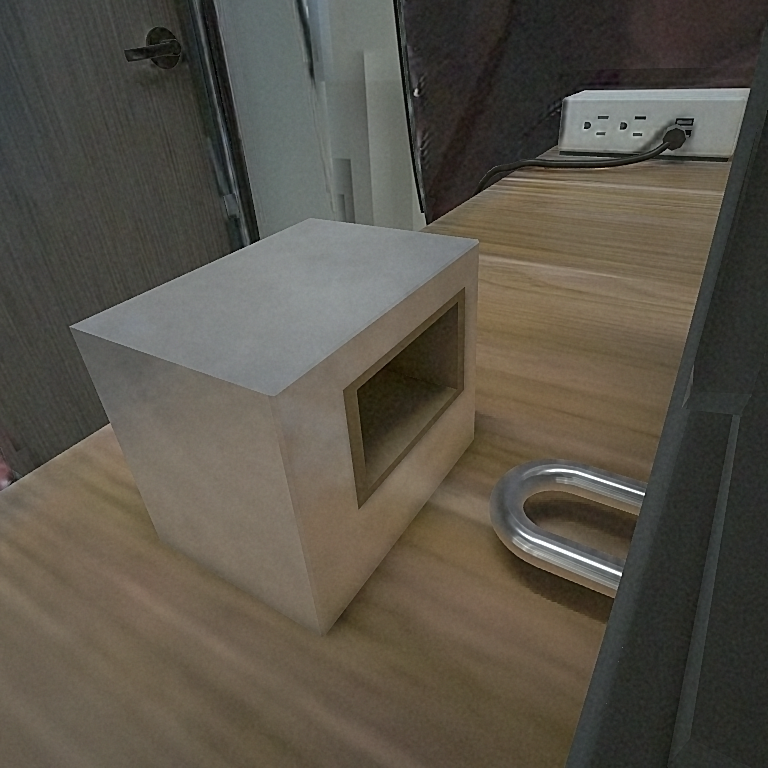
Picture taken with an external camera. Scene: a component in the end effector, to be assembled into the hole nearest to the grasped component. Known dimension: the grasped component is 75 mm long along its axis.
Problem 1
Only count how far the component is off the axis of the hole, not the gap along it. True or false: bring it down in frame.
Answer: False
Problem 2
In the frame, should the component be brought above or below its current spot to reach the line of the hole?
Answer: Above
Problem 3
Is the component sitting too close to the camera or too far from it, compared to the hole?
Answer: Too far
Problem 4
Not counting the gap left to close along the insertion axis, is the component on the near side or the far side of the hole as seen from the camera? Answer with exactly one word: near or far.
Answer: far
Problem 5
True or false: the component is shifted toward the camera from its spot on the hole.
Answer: False
